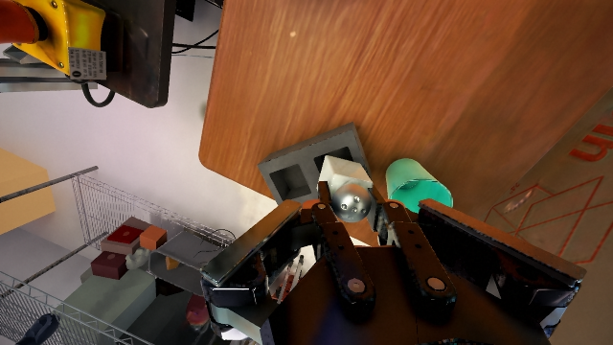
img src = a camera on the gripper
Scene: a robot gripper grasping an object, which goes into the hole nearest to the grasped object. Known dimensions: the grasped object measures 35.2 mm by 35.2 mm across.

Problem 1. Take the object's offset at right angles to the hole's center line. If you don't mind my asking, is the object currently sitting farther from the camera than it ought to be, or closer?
farther
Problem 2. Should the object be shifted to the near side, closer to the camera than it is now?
Yes
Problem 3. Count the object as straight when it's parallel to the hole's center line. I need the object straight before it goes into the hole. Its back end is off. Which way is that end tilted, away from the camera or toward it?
Toward the camera.
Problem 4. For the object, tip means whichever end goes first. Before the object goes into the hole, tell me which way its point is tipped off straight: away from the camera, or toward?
Away
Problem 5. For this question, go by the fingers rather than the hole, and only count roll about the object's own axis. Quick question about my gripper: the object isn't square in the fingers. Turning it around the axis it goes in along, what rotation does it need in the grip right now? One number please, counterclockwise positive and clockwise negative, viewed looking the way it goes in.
15°
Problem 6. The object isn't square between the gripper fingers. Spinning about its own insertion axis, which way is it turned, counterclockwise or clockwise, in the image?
clockwise
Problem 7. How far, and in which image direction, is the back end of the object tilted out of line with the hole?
9° to the right
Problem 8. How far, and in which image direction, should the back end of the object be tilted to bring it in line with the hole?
9° to the left
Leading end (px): (338, 176)
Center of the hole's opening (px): (336, 168)
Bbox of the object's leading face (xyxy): [316, 154, 361, 197]
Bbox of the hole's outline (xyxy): [312, 145, 360, 189]
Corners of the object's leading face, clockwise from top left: (325, 154), (361, 163), (350, 197), (316, 188)
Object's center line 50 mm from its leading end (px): (346, 193)
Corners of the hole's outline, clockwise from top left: (312, 158), (347, 145), (360, 179), (326, 189)
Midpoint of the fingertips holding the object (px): (344, 191)
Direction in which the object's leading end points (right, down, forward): [0.02, -0.24, 0.97]
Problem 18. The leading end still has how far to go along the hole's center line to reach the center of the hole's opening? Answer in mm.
Can't tell exactly from this far: about 2 to 25 mm. A closer look would help.
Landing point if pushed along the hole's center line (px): (338, 173)
